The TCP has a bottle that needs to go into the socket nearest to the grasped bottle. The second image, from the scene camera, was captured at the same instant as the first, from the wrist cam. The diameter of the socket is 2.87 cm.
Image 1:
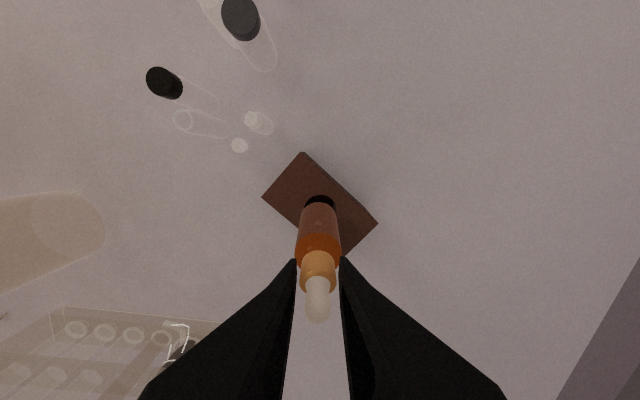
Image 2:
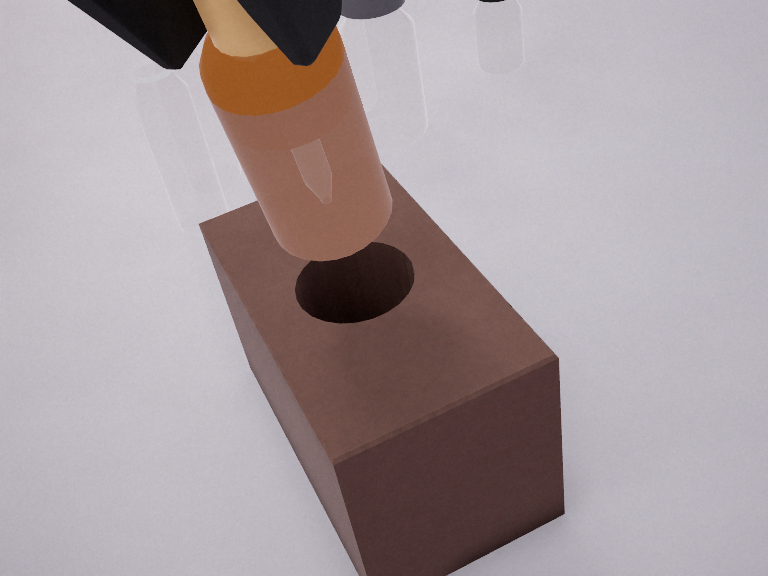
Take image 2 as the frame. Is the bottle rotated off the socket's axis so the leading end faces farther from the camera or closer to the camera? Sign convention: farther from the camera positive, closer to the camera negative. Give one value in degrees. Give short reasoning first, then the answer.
If it were straight, the bottle would be seen about 53° from end-on
It's seen about 45° from end-on
Its back end leans 53 - 45 = 8° closer to the camera, so its leading end points farther from the camera
Answer: +8

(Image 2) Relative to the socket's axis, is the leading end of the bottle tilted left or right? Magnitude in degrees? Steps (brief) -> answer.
Leading end at (333, 217)
30 mm back along its center line: (294, 117)
If it were straight, that would be at (306, 101)
The difference has a component of 15.0 px left
At about 4.95 px/mm, that's 15.0 / 4.95 = 3.0 mm
Its back end leans asin(3.0 / 30) = 6° that way, so its leading end points right
Answer: 6 degrees right

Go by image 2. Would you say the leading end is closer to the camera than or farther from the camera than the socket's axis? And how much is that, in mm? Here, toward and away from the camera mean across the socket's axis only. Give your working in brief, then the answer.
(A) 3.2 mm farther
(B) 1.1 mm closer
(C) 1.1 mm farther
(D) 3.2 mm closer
Image 2: leading end at (333, 217), socket at (354, 280)
Image 1: leading end at (318, 217), socket at (320, 210)
Let g be the gap along the axis, d the offset away from image 2's camera, and s the offset to the right in image 2
s ≈ -1.3 mm
In image 2 it looks 15.0 mm out along the axis: 0.76 g + 0.65 d = 15.0
In image 1 it looks 5.0 mm out along the axis: 0.28 g - 0.83 d - 0.48 s = 5.0
Solving: g = 18.8 mm, d = 1.1 mm
Answer: C
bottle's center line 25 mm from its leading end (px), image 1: (318, 235)
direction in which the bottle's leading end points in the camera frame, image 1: [0.00, -0.40, 0.92]
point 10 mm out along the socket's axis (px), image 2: (347, 248)
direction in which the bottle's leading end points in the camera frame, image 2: [0.22, 0.61, 0.76]
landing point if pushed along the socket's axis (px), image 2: (348, 278)
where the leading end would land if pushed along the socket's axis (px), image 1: (318, 210)

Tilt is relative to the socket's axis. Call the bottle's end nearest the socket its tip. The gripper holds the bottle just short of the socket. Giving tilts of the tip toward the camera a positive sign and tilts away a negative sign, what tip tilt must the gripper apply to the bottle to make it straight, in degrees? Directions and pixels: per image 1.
-10°
